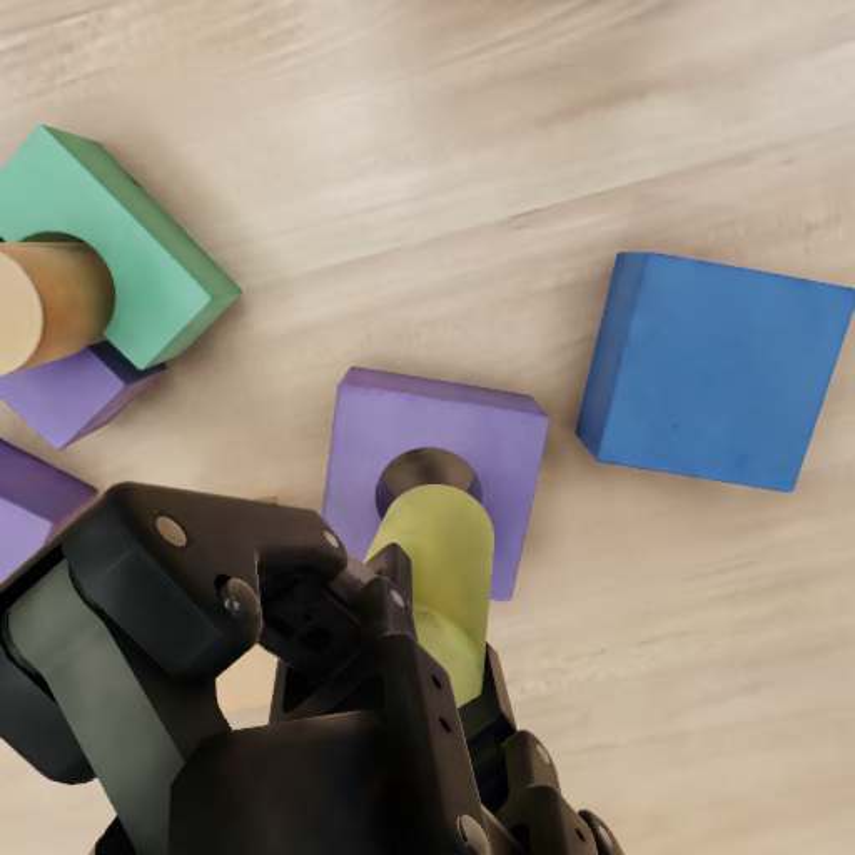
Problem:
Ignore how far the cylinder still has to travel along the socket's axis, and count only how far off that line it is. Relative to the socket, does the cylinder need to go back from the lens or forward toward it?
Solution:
Forward toward the lens, 6 mm.

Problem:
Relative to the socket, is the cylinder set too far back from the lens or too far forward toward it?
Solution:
Too far back from the lens, 6 mm.

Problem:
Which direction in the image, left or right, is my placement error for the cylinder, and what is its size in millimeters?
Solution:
Right, 3 mm

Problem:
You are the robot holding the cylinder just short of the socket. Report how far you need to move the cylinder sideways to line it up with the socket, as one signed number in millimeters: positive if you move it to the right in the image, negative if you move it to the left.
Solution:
-3 mm

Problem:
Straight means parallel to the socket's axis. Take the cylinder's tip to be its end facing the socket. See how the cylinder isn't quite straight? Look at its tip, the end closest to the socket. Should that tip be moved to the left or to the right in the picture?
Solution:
Left

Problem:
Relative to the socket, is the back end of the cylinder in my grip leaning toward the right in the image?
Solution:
No
